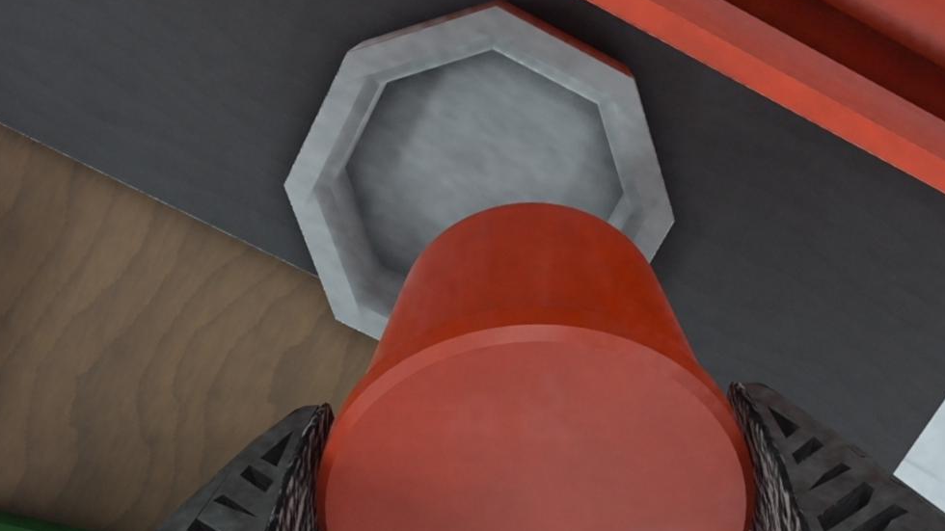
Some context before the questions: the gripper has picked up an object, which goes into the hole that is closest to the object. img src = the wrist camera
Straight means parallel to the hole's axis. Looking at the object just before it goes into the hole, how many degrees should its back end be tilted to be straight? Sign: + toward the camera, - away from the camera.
+9°
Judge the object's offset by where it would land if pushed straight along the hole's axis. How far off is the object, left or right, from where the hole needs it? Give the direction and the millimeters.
8.6 mm right
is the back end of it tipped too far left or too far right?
right
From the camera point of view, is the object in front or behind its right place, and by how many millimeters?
Behind, 5.6 mm
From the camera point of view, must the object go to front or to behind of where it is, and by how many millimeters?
To front, 5.6 mm
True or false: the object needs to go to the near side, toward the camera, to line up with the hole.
True
